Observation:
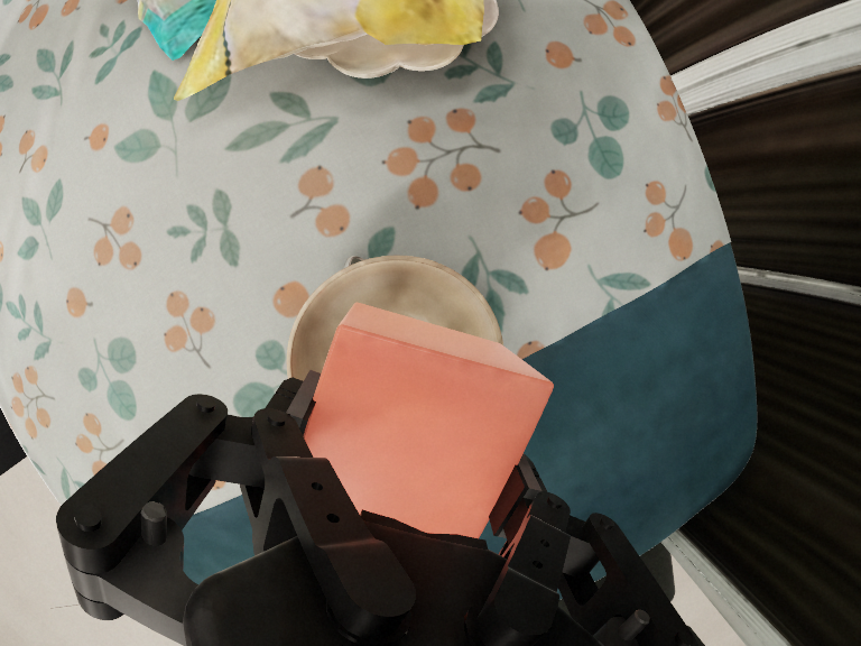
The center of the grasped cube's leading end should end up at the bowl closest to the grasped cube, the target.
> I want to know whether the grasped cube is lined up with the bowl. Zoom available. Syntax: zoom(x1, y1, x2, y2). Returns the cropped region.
zoom(200, 170, 600, 570)
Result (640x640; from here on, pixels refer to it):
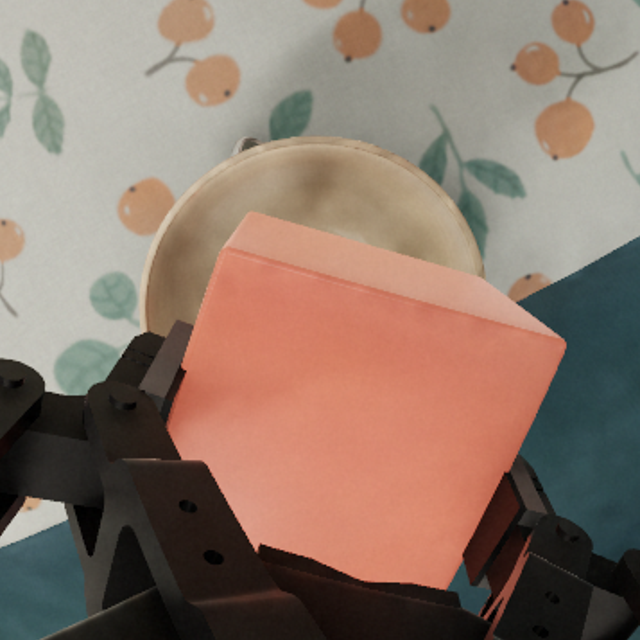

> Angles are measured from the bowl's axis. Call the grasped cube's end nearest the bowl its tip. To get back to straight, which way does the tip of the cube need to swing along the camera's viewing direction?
Toward the camera

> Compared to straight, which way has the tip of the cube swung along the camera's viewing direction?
Away from the camera

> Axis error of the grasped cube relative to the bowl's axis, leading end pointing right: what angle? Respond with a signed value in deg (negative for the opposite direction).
+1

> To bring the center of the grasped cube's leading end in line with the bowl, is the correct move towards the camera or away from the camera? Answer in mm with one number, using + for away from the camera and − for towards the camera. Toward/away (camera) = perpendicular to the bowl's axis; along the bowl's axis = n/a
-6

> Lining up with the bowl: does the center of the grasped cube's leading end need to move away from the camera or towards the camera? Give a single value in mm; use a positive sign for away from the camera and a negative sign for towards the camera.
-6

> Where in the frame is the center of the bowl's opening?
(316, 317)

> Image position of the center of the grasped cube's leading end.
(323, 359)

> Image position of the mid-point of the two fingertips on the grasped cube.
(332, 412)

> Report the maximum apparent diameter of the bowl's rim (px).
335

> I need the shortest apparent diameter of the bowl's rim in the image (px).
320

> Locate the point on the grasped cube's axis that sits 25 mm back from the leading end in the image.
(327, 390)

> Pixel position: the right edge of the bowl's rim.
(482, 289)

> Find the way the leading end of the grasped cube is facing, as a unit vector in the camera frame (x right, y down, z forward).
[-0.11, -0.15, 0.98]

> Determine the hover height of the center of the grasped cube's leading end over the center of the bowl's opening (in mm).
24

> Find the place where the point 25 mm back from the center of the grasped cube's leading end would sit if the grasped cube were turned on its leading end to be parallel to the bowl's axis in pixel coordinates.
(329, 392)

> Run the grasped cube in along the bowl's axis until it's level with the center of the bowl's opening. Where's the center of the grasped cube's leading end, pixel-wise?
(319, 335)
